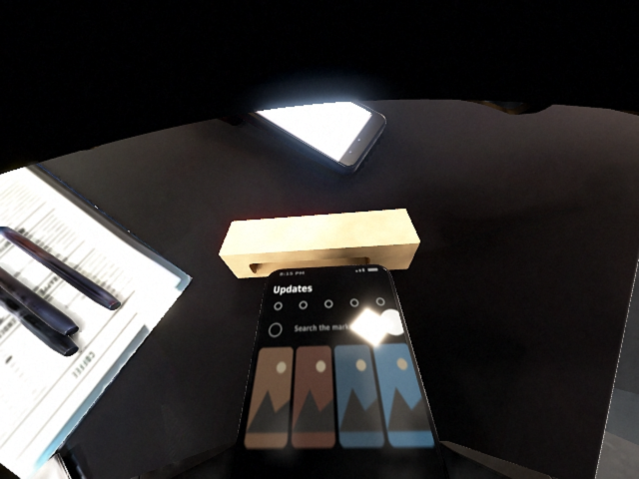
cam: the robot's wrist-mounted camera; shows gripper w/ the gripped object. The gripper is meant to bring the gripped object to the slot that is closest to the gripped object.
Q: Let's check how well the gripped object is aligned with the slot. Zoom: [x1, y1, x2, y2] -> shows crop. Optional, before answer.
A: [190, 170, 480, 460]
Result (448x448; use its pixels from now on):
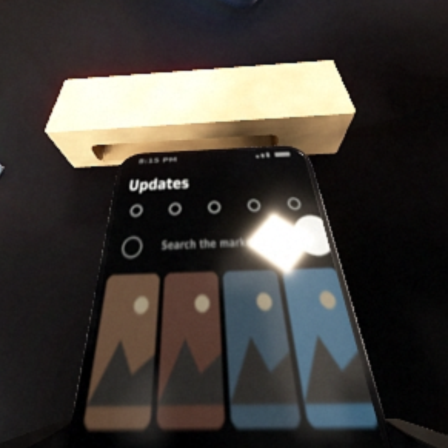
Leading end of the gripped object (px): (212,152)
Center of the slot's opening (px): (184,148)
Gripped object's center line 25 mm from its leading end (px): (214,212)
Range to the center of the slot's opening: 13.2 cm
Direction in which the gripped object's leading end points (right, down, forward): [-0.01, -0.76, 0.65]
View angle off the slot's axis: 57°
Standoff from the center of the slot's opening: 5 mm
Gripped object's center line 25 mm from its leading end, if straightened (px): (214,212)
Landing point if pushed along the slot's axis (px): (211,142)
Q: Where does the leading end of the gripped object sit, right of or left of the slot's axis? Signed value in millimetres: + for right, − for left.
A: +12
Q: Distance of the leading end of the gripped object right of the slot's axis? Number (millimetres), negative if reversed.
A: +12
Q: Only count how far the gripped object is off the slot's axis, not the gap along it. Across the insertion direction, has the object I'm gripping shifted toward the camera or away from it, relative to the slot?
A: It has shifted toward the camera.
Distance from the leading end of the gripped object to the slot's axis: 12 mm
